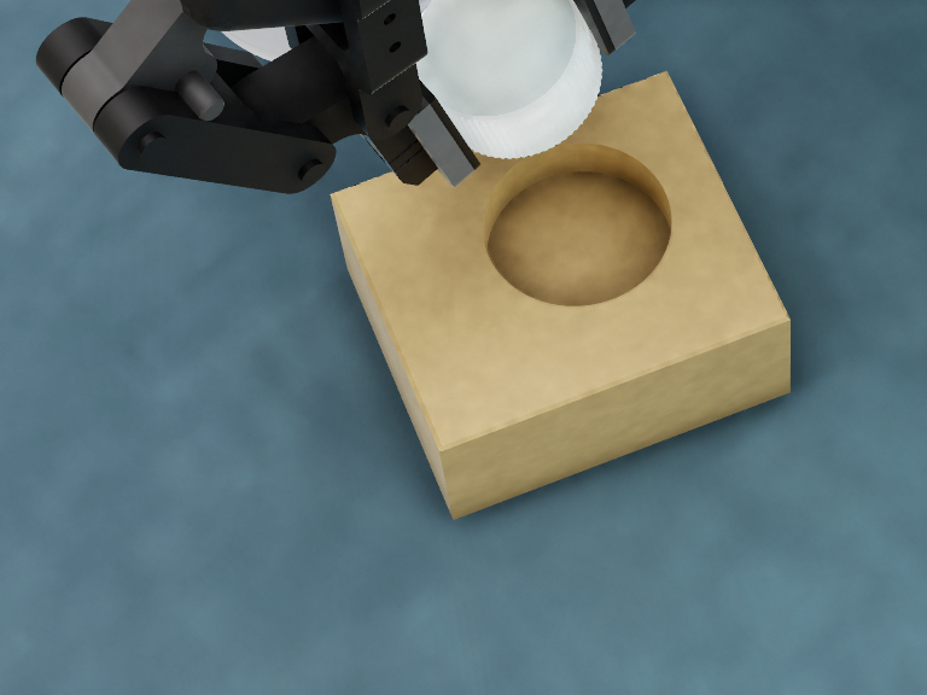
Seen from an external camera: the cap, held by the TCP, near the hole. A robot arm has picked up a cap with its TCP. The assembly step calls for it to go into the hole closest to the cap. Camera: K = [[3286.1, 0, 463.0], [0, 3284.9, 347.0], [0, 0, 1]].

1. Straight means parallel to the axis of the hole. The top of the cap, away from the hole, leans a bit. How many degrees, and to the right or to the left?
11° to the left
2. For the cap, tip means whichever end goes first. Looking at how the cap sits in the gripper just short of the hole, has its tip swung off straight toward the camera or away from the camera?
Its tip has swung 6° away from the camera.
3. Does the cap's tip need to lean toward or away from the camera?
It needs to lean toward the camera.
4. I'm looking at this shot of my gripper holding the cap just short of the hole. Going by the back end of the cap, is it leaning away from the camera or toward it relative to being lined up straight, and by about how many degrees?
Toward the camera, 6°
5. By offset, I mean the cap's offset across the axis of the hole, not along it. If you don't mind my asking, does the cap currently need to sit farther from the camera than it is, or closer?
closer
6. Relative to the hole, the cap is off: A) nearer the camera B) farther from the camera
B
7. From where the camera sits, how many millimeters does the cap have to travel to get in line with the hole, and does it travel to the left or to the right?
7.9 mm, to the right
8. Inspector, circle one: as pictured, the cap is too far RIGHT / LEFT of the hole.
Left
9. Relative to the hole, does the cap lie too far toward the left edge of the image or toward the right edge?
It lies too far toward the left edge.
